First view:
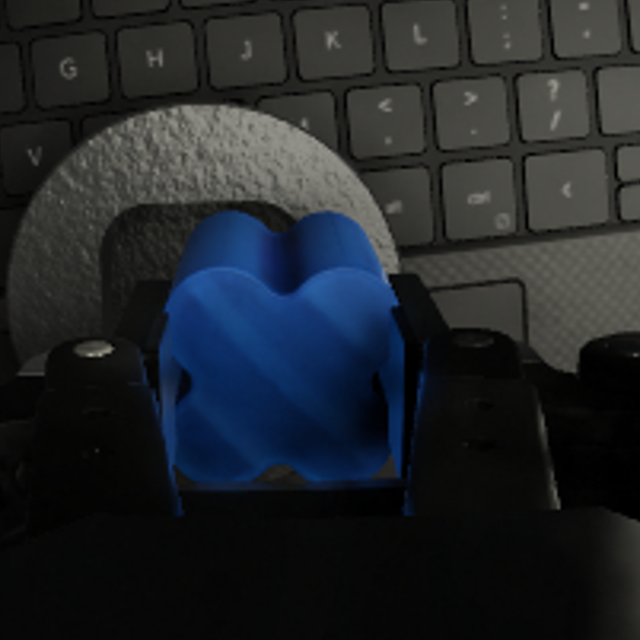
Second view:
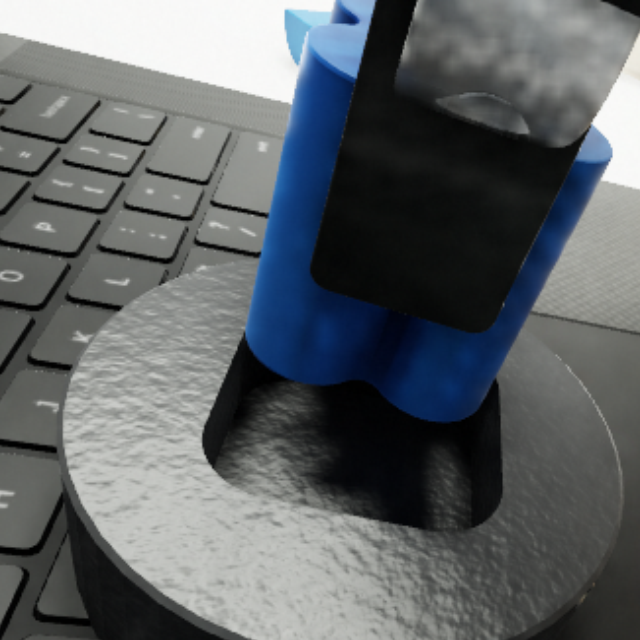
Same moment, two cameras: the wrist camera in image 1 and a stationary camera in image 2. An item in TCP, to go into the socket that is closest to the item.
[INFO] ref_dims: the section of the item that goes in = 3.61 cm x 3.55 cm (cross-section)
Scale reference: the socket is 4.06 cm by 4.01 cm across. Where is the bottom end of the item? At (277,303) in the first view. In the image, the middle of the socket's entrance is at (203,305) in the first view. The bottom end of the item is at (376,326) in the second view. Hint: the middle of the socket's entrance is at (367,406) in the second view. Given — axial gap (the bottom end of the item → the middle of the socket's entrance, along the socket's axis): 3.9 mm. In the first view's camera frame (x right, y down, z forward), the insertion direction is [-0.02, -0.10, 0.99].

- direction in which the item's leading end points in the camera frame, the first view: [0.00, -0.18, 0.98]
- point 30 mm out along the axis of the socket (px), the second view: (413,223)
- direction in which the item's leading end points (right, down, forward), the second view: [-0.33, 0.70, 0.63]
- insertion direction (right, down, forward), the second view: [-0.26, 0.73, 0.64]
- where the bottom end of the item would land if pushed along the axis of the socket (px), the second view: (371,345)
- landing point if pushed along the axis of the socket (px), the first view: (276,299)
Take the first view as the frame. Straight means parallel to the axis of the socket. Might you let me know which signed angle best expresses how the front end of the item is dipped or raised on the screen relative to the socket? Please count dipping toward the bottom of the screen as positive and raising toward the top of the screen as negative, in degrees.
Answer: -5°
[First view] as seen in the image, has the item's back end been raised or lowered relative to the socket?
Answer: it's been lowered.
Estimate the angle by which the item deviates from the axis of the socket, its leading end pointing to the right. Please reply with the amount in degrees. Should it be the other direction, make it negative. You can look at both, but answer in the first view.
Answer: +1
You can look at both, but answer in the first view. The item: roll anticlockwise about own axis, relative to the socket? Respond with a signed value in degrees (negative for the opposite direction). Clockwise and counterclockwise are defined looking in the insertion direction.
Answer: -1
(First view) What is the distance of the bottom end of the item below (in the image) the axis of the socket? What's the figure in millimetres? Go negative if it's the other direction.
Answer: -1
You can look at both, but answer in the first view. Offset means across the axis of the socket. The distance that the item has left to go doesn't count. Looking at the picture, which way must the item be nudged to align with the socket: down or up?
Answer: Down
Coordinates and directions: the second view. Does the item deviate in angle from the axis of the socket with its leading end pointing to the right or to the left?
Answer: left
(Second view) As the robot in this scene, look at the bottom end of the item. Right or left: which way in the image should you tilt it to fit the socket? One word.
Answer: right
